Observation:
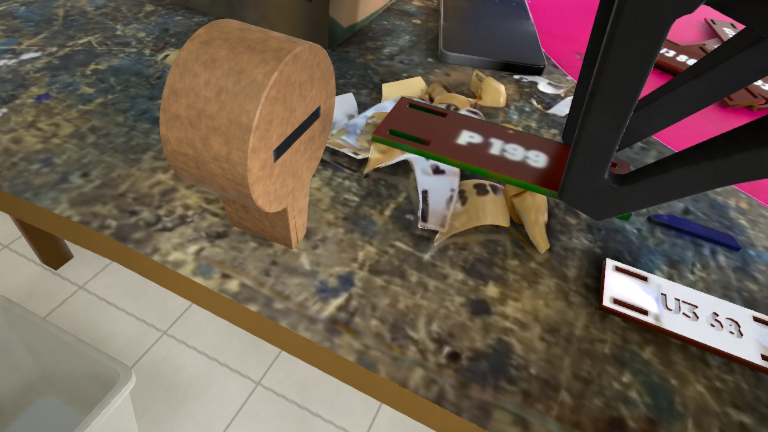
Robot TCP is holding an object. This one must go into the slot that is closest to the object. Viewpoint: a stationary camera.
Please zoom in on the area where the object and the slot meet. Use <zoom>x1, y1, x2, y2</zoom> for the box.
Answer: <zoom>160, 0, 580, 420</zoom>
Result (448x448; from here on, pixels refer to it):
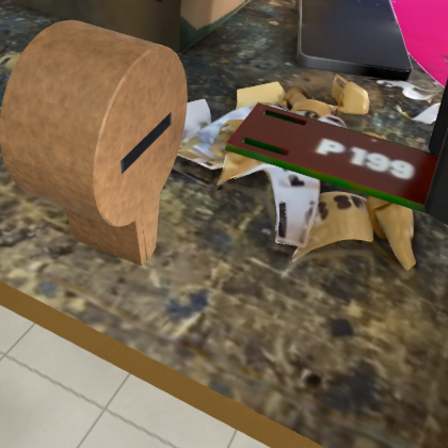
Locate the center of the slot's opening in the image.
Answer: [147, 141]
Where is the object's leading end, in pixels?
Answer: [242, 124]
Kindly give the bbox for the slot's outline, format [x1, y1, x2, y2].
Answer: [123, 113, 169, 171]
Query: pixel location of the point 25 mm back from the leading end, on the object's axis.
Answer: [317, 147]
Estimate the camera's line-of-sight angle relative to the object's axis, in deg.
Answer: 75.3
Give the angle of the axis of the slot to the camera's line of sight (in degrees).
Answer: 65.8
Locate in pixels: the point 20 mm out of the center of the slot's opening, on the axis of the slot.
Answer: [202, 159]
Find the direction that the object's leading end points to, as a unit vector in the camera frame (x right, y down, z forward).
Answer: [-0.93, -0.32, 0.20]
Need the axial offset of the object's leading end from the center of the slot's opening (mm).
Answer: 29.0
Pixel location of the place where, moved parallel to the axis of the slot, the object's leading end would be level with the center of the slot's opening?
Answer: [161, 99]
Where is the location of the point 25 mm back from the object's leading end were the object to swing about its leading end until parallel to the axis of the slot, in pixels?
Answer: [316, 148]
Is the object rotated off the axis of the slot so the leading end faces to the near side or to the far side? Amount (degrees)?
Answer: 0.4° to the far side
